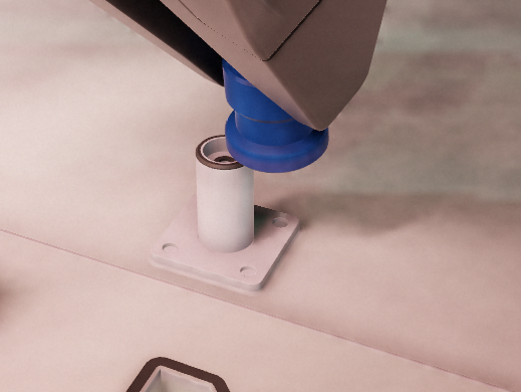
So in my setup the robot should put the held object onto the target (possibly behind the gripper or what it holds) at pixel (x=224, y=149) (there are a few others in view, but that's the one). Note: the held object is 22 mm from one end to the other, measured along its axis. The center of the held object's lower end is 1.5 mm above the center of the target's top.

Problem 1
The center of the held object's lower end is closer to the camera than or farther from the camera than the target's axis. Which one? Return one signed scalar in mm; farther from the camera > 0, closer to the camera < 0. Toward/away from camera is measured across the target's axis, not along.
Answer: 0
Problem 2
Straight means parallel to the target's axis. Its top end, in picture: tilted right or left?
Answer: left
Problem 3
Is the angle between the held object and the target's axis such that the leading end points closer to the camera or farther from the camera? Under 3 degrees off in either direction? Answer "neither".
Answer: farther
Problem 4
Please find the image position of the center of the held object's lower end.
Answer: (277, 141)
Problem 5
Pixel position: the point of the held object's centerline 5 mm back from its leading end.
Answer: (275, 113)
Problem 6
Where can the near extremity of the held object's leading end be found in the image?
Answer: (278, 175)
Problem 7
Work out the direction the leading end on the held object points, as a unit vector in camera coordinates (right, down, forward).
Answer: [0.15, 0.83, 0.54]
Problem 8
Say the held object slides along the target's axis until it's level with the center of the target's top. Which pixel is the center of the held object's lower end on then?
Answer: (277, 150)
